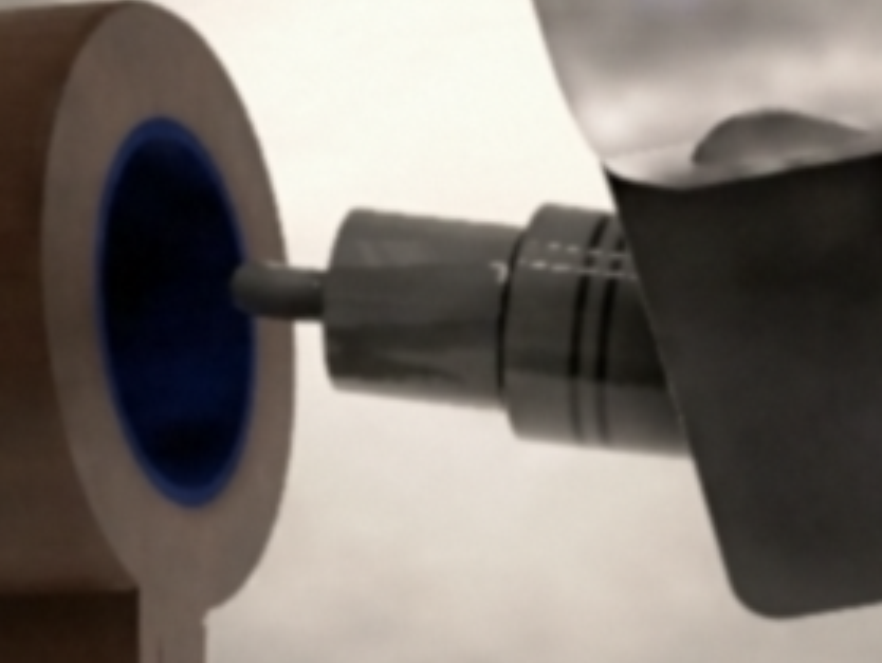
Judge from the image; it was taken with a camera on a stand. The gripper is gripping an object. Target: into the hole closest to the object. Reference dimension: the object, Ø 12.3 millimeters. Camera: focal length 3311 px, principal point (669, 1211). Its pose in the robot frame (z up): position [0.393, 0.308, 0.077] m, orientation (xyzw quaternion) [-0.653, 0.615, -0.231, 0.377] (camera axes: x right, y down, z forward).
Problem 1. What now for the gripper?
Tilt the object's back end 9.7° up in the image and 4.8° closer to the camera, pivoting on its leading end. Shift the object 0.0027 m closer to the camera. Then guide it straight in.
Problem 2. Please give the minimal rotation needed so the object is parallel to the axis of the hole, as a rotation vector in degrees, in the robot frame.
[-11, 1, -1]
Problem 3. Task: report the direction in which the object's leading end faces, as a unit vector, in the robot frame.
[0.09, 0.98, 0.19]
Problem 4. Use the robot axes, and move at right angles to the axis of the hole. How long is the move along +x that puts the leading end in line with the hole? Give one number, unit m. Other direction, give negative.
-0.0030
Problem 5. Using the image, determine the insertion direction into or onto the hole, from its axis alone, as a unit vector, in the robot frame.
[0.10, 0.99, 0.00]
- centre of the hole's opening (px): (180, 315)
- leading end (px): (230, 285)
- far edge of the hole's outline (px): (248, 310)
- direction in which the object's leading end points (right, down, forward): [-0.97, -0.16, 0.16]
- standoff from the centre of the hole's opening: 0.0019 m
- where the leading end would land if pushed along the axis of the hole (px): (198, 287)
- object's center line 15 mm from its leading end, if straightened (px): (496, 269)
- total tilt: 10.8°
